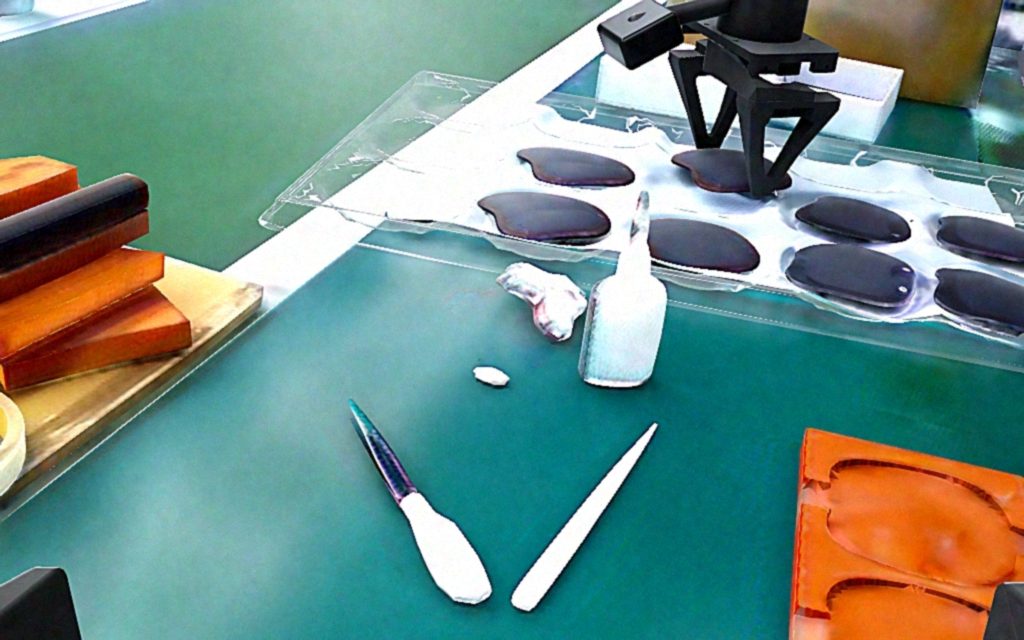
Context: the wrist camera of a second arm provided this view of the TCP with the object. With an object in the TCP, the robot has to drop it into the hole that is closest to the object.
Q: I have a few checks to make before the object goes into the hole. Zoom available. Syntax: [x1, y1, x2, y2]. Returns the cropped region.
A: [580, 50, 860, 330]
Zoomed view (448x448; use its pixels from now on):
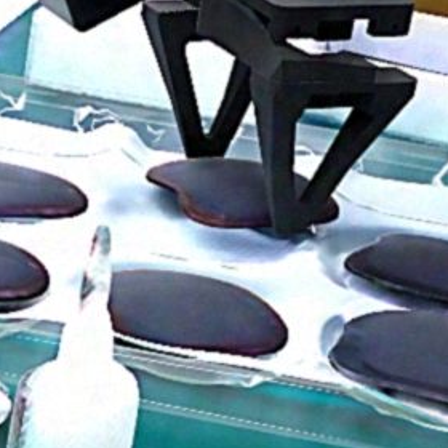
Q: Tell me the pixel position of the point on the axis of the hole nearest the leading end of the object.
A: [210, 209]
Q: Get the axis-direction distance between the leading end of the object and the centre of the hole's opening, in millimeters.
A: 5.4 mm
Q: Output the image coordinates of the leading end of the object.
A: [240, 196]
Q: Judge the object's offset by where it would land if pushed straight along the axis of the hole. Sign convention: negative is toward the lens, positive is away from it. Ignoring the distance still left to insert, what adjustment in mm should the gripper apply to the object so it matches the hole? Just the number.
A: -23.5
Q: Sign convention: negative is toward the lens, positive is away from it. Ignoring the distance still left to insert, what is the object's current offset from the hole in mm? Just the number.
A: 23.5
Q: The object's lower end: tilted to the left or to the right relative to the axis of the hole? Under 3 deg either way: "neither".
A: neither
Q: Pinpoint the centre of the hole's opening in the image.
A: [207, 221]
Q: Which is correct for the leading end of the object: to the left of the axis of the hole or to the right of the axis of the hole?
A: Right
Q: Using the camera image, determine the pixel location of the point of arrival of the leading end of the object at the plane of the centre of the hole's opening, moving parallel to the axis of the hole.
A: [238, 208]
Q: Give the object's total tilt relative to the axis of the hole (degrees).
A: 2 deg
